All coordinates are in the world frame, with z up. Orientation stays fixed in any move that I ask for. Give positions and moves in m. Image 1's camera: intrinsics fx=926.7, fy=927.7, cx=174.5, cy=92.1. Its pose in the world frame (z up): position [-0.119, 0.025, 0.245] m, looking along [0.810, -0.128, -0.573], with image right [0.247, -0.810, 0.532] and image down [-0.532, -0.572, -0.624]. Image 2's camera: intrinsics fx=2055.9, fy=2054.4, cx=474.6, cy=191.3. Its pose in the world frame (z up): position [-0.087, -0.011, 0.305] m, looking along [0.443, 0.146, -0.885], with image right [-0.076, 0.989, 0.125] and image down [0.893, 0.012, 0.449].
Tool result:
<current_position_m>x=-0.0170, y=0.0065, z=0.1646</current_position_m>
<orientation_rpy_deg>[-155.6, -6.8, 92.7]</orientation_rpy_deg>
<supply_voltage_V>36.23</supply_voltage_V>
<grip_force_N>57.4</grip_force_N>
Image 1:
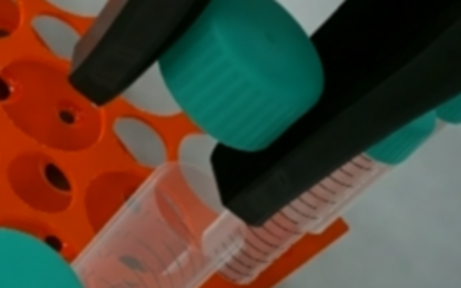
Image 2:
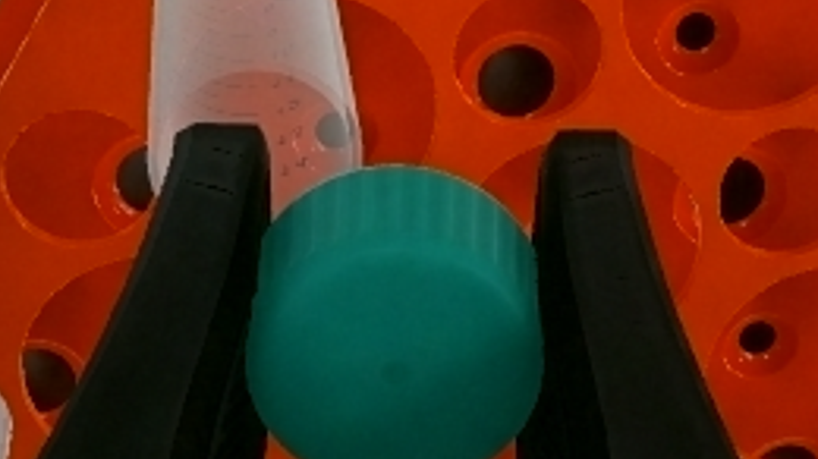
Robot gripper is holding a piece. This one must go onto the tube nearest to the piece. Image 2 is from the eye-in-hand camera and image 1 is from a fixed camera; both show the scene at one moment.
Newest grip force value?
57.4 N
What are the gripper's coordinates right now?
x=-0.0170, y=0.0065, z=0.1646
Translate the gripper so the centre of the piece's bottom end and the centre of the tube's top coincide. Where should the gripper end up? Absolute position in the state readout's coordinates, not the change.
x=-0.0191, y=-0.0030, z=0.1466
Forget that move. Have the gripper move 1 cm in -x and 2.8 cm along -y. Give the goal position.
x=-0.0270, y=-0.0215, z=0.1646
